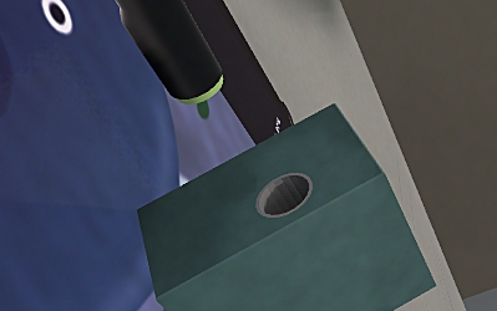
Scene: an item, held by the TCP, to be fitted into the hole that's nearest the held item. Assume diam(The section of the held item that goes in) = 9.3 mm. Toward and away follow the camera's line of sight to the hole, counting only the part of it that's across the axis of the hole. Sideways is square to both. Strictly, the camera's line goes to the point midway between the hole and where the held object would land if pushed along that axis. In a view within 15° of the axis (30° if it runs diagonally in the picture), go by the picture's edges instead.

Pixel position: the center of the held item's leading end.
[199, 86]
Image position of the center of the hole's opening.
[284, 194]
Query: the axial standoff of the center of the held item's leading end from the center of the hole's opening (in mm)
35
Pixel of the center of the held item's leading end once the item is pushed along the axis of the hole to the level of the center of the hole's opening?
[292, 225]
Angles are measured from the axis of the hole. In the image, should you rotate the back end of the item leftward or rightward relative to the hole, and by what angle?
Leftward, 2°
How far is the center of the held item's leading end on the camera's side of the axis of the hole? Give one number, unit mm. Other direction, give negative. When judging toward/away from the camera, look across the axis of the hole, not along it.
10
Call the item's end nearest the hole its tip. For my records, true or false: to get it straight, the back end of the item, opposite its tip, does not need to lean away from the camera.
False
